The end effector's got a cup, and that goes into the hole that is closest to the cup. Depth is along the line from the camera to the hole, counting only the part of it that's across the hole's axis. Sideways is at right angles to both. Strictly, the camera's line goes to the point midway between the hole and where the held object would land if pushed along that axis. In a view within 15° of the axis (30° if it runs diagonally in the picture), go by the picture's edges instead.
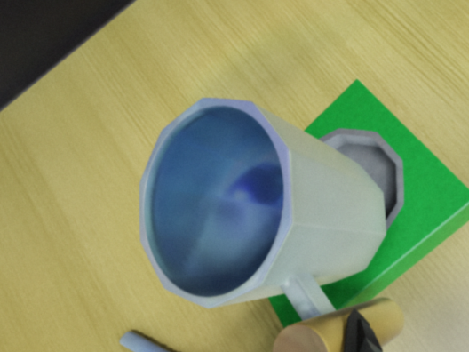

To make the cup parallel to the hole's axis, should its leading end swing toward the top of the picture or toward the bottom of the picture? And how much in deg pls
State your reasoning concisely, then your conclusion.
Leading end at [329, 220]
50 mm back along its center line: [284, 213]
If it were straight, that would be at [286, 197]
The difference has a component of 14.4 px toward the bottom of the picture
At about 1.88 px/mm, that's 14.4 / 1.88 = 7.7 mm
Its rear end leans asin(7.7 / 50) = 9° that way, so its leading end points toward the top of the picture
So: down, 9°
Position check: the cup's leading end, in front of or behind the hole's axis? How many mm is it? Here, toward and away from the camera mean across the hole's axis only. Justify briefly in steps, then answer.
Leading end at [329, 220], hole at [337, 191]
Gap along the axis ≈ 8.7 mm
Pushed straight in, it lands at [334, 223]
Its miss has a component of 14.7 px toward the viewer
Scale that way ≈ 1.25 px/mm
Offset = 14.7 / 1.25 = 11.8 mm
So: in front, 11.8 mm
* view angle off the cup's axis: 28°
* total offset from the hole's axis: 22.5 mm
